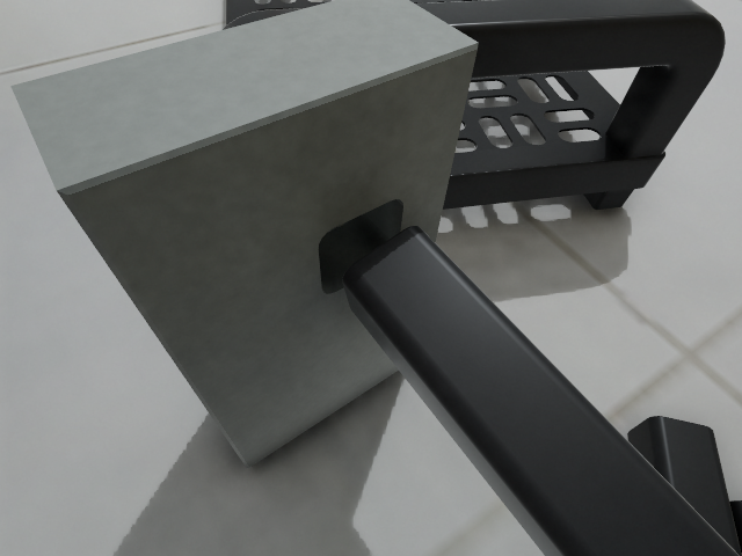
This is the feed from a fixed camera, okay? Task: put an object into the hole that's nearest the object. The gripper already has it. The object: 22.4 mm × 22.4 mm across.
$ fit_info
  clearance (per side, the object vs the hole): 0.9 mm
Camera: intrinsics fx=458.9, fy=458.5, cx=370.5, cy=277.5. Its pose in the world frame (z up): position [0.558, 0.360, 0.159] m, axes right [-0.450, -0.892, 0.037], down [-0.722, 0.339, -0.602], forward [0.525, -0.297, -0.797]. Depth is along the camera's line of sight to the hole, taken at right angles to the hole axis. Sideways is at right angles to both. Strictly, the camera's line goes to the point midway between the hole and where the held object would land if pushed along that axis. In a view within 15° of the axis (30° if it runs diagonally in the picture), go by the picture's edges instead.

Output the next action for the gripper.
Tilt the object's tail end 3.9 deg to the near side, pivoting on its leading end. Turn it 10.7 deg clockwise, as seen from its tail end. Move the object 2 mm to the near side. Then push it straight in.

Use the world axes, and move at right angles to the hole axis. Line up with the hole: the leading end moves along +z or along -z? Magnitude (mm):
2 mm +z

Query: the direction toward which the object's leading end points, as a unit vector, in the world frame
[0.98, 0.17, 0.07]

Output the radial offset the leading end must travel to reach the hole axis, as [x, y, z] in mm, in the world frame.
[-0.2, 1.3, 1.5]

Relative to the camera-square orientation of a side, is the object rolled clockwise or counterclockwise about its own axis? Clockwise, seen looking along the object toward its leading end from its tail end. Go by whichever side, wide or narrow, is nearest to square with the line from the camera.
clockwise
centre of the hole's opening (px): [362, 248]
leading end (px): [382, 268]
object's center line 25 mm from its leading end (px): [450, 346]
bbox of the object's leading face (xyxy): [338, 218, 419, 312]
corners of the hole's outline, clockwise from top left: [317, 236], [405, 194], [397, 258], [322, 298]
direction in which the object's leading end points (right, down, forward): [-0.59, -0.70, 0.41]
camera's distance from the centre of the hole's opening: 11.4 cm

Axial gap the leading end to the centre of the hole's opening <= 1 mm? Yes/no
no
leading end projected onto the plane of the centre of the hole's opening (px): [366, 250]
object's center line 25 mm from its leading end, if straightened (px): [449, 343]
